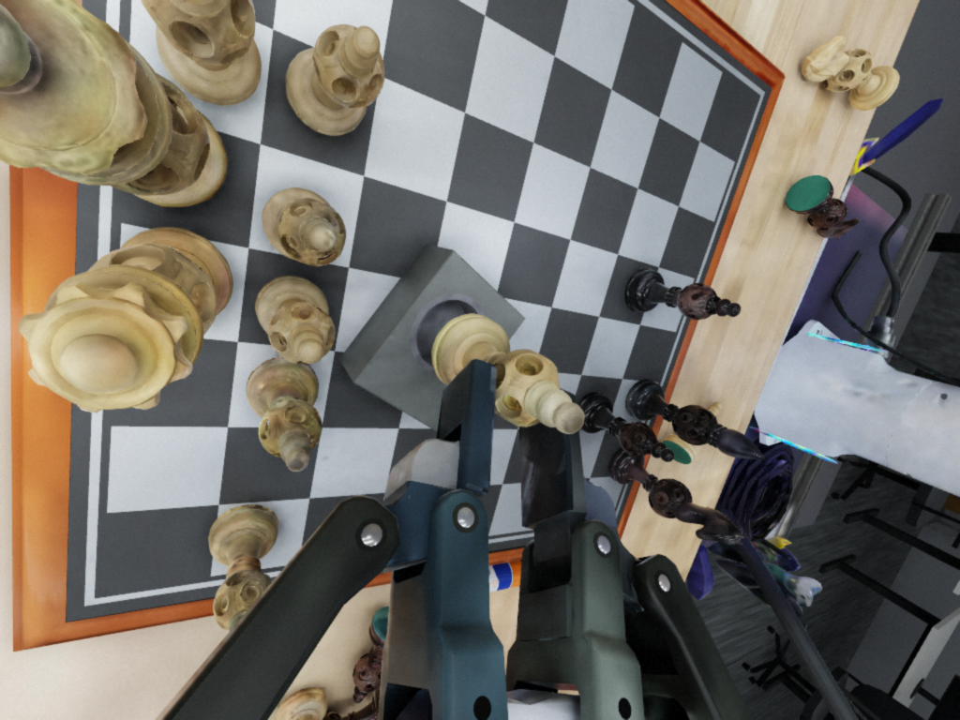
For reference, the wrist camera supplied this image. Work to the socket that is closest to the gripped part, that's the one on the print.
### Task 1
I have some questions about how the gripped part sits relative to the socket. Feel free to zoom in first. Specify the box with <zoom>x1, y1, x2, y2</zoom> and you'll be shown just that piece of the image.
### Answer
<zoom>380, 190, 720, 530</zoom>
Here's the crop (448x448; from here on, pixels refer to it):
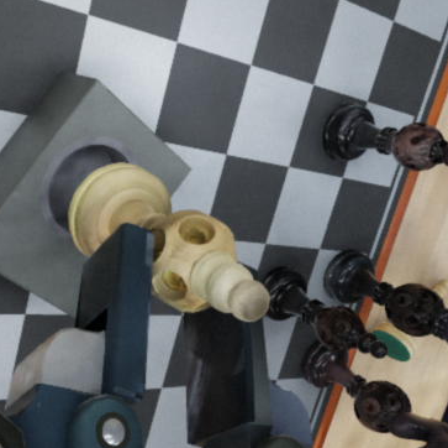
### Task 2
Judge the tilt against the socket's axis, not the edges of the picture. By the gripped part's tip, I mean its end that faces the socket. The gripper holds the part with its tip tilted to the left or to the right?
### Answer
The tip is tilted to the right.
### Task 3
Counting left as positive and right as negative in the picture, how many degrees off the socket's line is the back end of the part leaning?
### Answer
3°
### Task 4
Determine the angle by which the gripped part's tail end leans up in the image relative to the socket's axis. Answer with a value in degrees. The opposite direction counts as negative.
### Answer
3
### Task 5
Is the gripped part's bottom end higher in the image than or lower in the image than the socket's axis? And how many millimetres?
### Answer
Higher, 3 mm
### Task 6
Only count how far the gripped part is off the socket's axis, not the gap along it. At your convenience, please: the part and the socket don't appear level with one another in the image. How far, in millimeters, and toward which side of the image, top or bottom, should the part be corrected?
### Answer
Toward the bottom, 3 mm
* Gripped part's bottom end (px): [114, 212]
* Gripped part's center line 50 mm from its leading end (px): [209, 273]
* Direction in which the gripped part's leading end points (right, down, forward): [-0.42, -0.27, 0.87]
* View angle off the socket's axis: 29°
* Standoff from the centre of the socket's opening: 31 mm
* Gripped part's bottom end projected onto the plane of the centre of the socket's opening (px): [72, 184]
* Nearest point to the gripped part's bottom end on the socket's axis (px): [137, 219]
